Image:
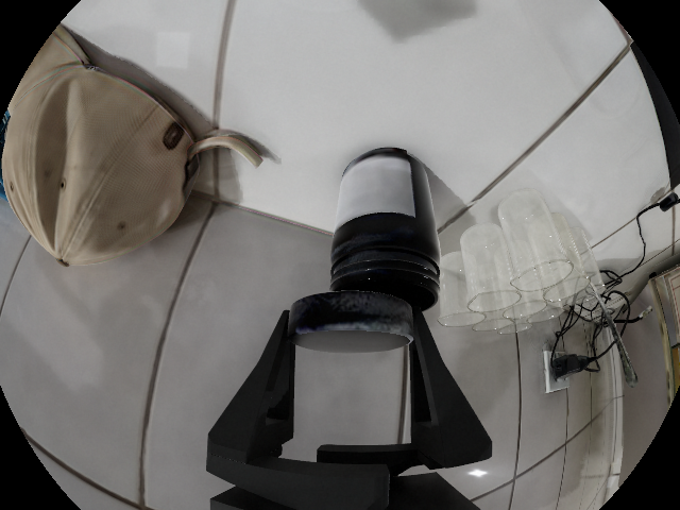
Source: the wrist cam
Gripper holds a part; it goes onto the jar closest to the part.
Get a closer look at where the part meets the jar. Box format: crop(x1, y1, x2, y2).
crop(230, 130, 510, 410)
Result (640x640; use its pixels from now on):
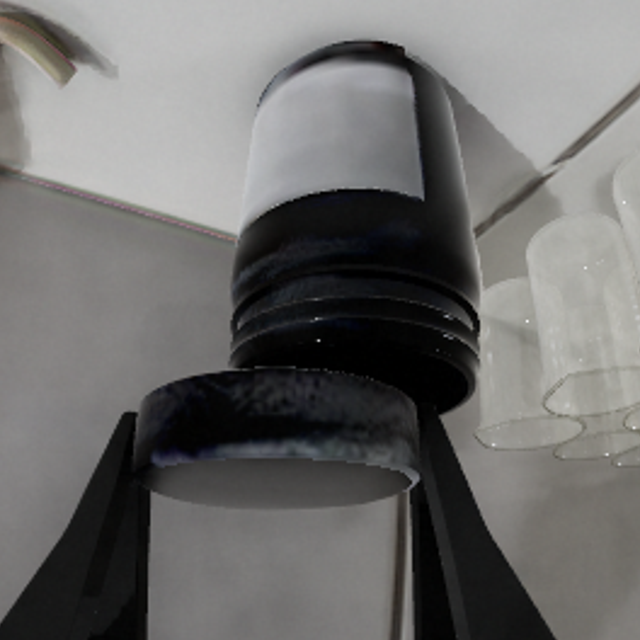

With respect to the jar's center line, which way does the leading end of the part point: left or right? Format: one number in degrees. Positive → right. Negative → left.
-4

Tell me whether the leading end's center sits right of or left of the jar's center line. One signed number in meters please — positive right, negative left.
-0.0176

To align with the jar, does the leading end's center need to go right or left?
right

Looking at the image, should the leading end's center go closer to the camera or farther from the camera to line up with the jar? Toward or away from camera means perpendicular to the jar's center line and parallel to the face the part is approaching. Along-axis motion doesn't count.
closer

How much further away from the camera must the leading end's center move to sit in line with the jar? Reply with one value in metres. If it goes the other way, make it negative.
-0.0032

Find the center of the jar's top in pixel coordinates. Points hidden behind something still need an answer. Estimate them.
[353, 394]

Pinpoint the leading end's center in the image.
[276, 420]

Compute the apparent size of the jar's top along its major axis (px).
246

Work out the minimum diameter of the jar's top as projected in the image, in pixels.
90

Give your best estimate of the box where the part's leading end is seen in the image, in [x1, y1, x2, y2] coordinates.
[138, 366, 416, 454]

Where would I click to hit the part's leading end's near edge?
[269, 366]

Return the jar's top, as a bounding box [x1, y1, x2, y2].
[231, 339, 477, 430]

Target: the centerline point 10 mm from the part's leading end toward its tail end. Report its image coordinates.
[276, 461]

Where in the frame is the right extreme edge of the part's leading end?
[414, 417]

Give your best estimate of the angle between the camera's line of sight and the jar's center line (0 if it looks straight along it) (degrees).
69

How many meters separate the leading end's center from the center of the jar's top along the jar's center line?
0.0066 m

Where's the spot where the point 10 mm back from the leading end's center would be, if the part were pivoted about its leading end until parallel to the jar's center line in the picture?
[273, 461]

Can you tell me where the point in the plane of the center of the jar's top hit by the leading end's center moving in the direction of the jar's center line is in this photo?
[279, 394]
